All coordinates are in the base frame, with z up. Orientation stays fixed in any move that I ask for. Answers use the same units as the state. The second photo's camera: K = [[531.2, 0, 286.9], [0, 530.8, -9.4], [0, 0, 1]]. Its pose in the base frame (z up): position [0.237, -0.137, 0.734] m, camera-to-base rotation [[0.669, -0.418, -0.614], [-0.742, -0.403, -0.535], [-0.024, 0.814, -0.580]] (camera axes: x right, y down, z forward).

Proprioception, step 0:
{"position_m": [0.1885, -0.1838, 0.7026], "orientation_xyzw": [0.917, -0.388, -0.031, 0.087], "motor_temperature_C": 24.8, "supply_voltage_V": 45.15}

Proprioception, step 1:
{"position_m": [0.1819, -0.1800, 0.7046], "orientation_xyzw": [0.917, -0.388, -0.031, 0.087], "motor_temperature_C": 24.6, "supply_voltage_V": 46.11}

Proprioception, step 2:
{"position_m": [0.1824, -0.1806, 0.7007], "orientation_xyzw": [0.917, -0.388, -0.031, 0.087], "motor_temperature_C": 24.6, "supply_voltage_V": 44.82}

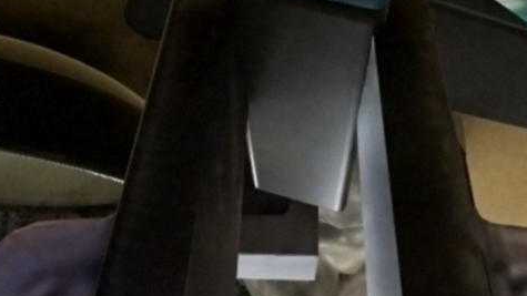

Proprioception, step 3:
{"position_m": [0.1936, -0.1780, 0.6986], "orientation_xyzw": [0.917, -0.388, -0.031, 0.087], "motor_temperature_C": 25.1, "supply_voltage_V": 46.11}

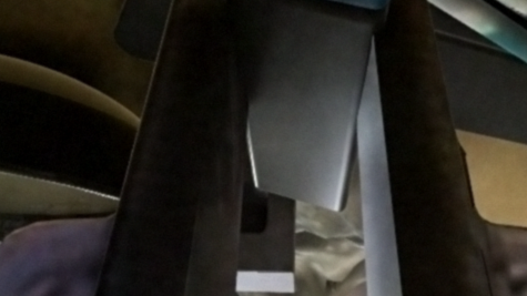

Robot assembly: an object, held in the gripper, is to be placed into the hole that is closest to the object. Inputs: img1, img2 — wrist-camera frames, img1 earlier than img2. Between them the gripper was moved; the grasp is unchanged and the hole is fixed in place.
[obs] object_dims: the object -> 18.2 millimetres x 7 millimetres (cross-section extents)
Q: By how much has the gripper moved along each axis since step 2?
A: [0.0112, 0.0026, -0.0021]
